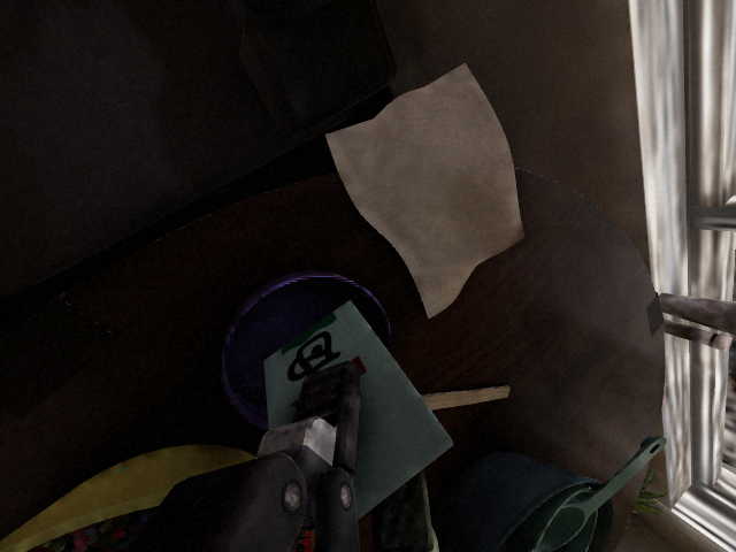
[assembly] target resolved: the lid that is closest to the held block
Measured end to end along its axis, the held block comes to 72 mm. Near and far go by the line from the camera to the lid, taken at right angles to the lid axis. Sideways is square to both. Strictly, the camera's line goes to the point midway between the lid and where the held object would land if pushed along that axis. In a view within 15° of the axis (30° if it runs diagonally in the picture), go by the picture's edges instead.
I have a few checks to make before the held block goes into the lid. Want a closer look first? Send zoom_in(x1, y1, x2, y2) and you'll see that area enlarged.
zoom_in(150, 170, 520, 540)
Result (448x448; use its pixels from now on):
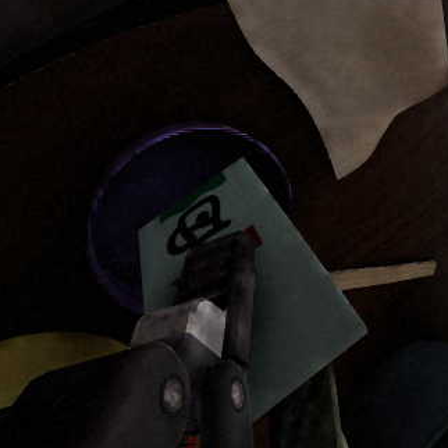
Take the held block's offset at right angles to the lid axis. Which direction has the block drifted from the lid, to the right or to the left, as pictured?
It has drifted to the right.
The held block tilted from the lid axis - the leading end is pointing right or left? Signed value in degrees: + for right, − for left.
+7
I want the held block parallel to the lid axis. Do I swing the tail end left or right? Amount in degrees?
7° right
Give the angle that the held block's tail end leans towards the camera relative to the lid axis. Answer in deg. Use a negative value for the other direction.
-4
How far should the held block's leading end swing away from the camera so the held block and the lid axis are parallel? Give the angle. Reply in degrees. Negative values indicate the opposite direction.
+4
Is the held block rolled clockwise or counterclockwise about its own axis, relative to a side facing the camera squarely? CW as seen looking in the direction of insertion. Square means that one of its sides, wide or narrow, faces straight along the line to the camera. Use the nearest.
Counterclockwise
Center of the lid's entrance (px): (201, 227)
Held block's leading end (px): (223, 230)
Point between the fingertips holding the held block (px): (263, 286)
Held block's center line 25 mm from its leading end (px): (239, 268)
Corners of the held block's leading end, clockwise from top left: (137, 229), (243, 154), (296, 231), (206, 298)
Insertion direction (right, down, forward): [-0.41, -0.22, 0.88]
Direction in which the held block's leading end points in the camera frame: [-0.34, -0.33, 0.88]
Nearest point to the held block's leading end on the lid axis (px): (207, 238)
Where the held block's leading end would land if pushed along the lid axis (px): (216, 220)
